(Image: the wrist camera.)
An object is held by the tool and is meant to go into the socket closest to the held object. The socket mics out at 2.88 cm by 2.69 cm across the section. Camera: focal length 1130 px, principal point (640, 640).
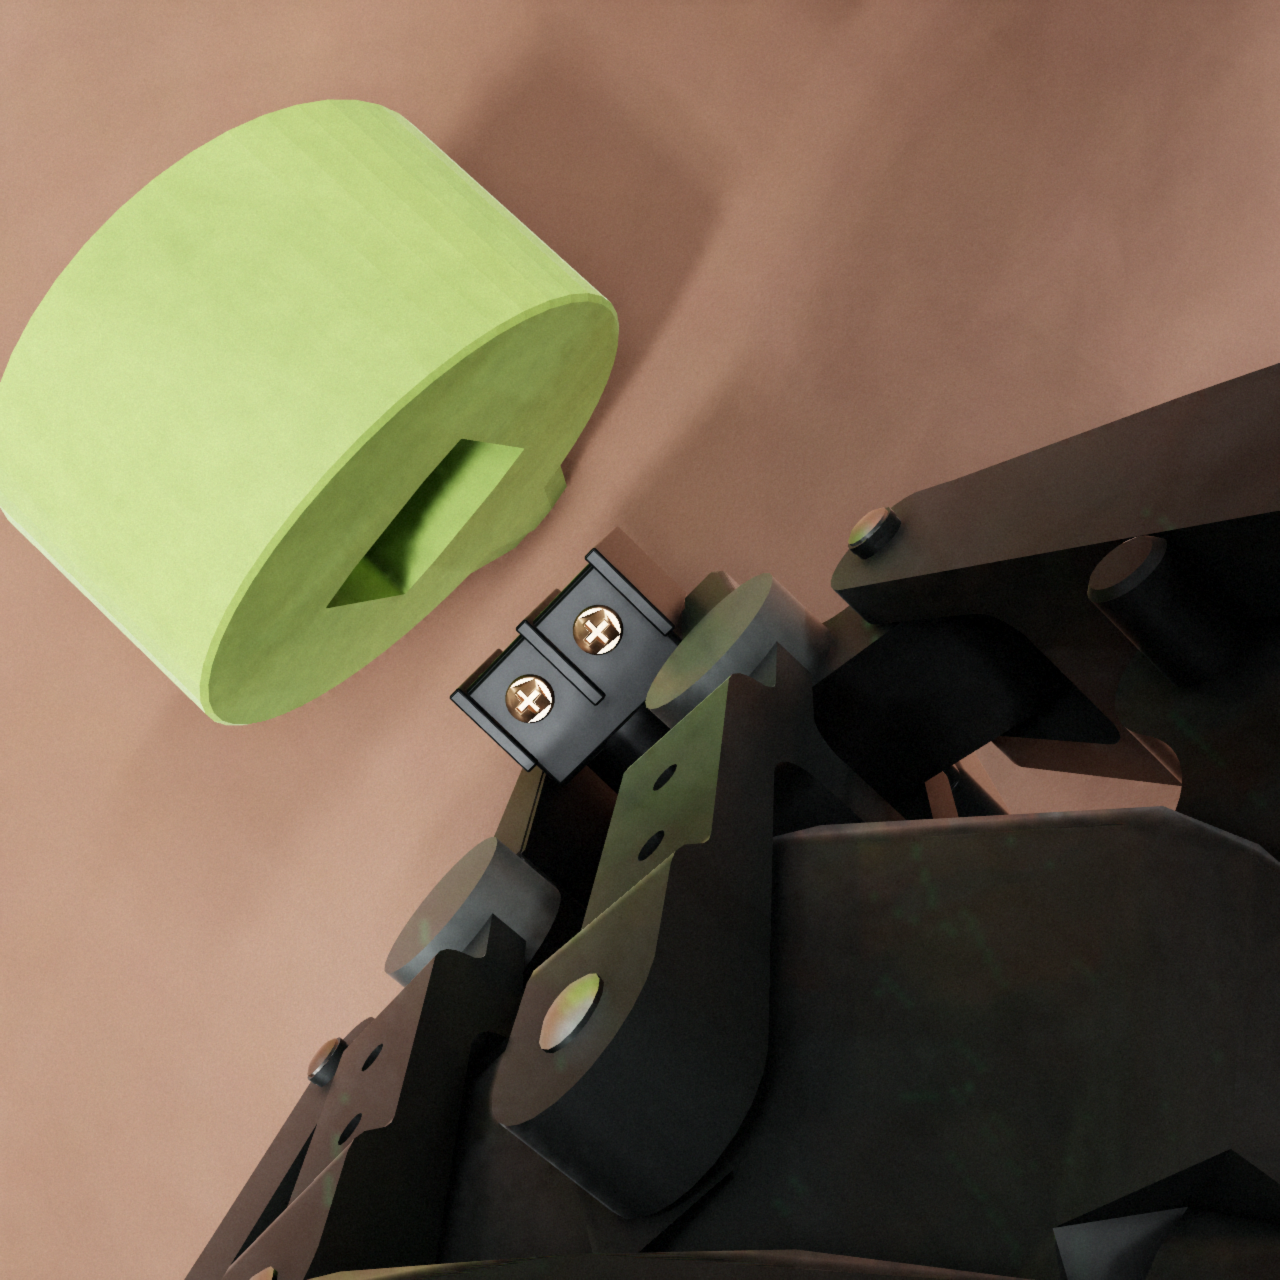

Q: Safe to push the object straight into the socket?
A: Not yet. Swing the object's back end 9° closer to the camera, pivoting on its leading end. Move the object 1.7 mm down in the image and 5.2 mm farther from the camera. Then slide it straight in.
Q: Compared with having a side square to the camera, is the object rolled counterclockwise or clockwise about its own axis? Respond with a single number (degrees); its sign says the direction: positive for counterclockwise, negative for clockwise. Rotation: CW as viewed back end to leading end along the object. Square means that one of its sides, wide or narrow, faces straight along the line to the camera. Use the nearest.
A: 15
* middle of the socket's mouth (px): (430, 524)
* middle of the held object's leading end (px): (537, 606)
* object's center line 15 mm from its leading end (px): (618, 685)
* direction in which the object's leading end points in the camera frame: [-0.72, -0.69, -0.08]
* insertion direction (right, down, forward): [-0.73, -0.68, 0.08]
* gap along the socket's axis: 19.5 mm
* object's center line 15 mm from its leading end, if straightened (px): (620, 684)
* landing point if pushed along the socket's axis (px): (431, 507)
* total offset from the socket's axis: 5.5 mm
